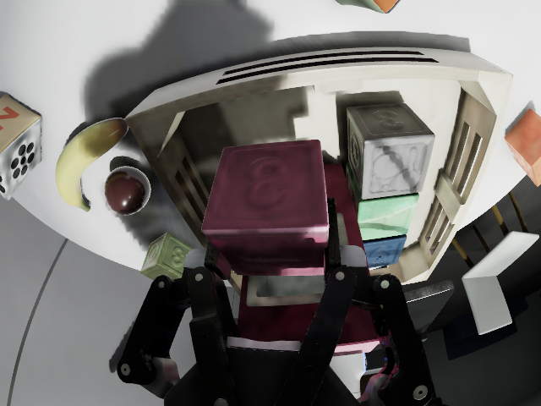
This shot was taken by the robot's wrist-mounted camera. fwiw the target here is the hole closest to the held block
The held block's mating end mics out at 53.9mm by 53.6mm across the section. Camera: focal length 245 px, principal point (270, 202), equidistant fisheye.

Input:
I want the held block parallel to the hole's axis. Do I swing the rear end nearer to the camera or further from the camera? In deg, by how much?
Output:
7.9° further

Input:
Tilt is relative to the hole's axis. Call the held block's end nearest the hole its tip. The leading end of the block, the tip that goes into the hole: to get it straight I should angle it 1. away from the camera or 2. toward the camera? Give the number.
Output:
2

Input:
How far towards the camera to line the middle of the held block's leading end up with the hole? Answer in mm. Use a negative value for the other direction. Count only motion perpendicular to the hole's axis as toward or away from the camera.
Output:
+7.1

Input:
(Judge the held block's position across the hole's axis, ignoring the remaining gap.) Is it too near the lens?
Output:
No

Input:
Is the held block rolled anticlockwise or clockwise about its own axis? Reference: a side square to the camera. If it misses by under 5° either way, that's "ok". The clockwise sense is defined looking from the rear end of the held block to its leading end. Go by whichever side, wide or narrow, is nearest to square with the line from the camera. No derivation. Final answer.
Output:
clockwise

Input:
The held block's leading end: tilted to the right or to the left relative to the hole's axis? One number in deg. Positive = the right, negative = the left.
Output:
-0.5

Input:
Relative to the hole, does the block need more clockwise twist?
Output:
No.

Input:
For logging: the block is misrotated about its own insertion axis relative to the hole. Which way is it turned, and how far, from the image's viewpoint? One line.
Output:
clockwise 3.4 degrees

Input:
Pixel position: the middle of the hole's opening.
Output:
(299, 256)

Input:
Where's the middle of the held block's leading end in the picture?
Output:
(281, 236)

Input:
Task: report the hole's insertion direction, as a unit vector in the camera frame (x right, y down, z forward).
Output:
[0.20, 0.69, 0.70]

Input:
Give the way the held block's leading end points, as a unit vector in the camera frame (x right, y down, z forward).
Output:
[0.17, 0.59, 0.79]

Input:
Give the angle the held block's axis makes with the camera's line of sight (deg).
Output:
29.7

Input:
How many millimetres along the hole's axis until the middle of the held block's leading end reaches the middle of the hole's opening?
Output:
16.1 mm

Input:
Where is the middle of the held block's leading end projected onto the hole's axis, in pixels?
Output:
(296, 242)

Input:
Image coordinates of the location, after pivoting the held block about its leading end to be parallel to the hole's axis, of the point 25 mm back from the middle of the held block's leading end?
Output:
(274, 210)

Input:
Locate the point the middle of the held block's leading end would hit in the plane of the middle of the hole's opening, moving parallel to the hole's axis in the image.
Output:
(285, 250)
